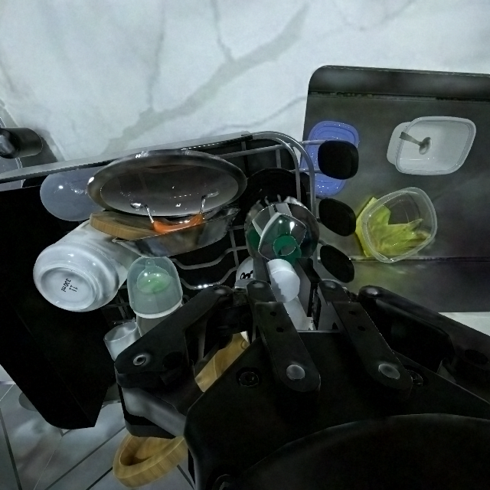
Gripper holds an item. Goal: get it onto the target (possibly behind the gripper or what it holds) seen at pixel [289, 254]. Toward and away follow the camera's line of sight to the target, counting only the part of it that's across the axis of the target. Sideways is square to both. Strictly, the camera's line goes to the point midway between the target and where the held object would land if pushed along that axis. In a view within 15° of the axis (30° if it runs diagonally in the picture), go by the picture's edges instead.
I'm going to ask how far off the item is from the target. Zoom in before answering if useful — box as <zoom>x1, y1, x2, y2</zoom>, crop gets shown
<zoom>200, 210, 320, 330</zoom>
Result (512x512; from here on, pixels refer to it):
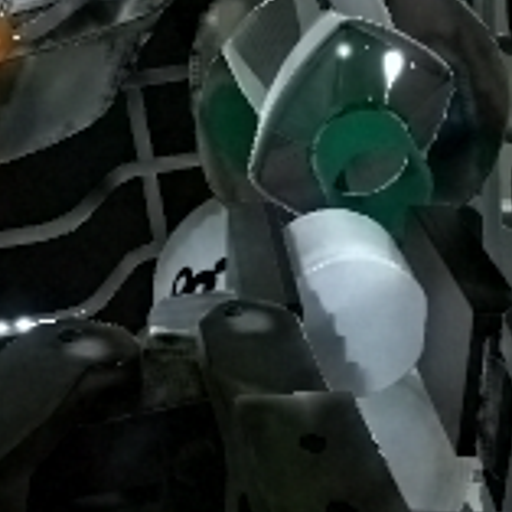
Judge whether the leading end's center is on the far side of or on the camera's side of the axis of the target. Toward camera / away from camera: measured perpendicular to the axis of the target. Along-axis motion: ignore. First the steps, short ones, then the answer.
Leading end at (329, 277), target at (380, 191)
Gap along the axis ≈ 35.5 mm
Pushed straight on, it lands at (297, 176)
Its miss has a component of 43.6 px towards the camera
Scale that way ≈ 4.63 px/mm
Offset = 43.6 / 4.63 = 9.4 mm
Answer: camera's side
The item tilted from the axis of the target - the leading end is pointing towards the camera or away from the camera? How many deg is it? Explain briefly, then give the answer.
If it were straight, the item would be seen about 34° from end-on
It's seen about 26° from end-on
Its tail end leans 34 - 26 = 8° towards the camera, so its leading end points away from the camera
Answer: 8 degrees away
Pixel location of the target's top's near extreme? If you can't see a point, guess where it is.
(364, 147)
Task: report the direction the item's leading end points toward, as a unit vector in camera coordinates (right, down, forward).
[-0.06, -0.30, 0.95]
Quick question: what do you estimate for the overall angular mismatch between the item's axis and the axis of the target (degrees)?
8
